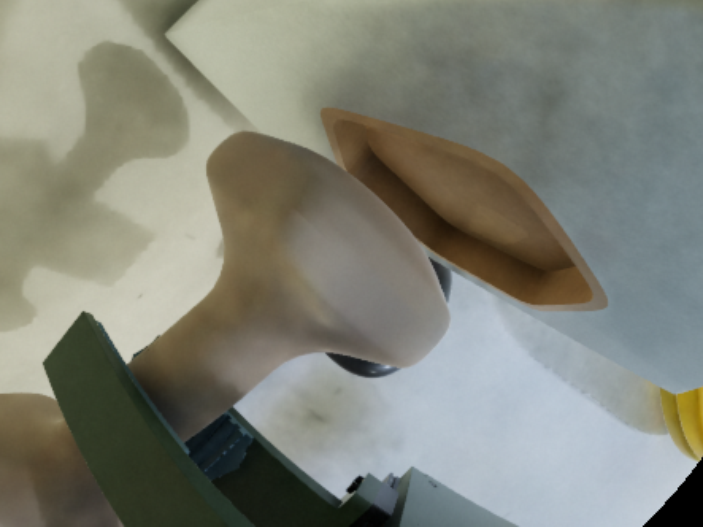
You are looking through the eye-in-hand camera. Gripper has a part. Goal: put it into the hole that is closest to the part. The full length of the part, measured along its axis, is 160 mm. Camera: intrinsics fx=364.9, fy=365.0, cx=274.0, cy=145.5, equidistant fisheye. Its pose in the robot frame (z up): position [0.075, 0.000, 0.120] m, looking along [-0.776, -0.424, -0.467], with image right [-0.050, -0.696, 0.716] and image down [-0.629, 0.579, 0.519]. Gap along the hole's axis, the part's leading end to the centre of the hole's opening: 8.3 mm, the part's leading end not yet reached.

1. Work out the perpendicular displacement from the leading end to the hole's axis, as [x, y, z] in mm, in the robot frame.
[0.2, 0.1, 21.0]
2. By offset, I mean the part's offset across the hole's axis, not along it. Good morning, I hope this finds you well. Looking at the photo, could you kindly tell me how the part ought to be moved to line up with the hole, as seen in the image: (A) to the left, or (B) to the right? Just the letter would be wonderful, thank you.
B
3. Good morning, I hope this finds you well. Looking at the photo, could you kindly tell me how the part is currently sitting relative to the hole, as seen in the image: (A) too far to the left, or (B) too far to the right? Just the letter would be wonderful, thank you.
A
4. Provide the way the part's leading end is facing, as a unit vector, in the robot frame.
[0.28, -0.96, 0.08]
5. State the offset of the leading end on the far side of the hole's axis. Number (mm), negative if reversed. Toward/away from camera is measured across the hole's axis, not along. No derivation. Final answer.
1.7
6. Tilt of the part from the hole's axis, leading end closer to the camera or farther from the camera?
Farther
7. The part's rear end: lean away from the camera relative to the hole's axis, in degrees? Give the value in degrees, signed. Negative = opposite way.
-3
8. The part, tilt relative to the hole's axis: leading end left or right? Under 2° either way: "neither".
Right
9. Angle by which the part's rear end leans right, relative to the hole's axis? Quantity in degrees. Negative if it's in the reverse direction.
-5
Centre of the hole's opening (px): x=451, y=227
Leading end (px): x=367, y=207
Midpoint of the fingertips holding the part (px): x=111, y=353
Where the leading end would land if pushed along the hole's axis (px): x=386, y=183
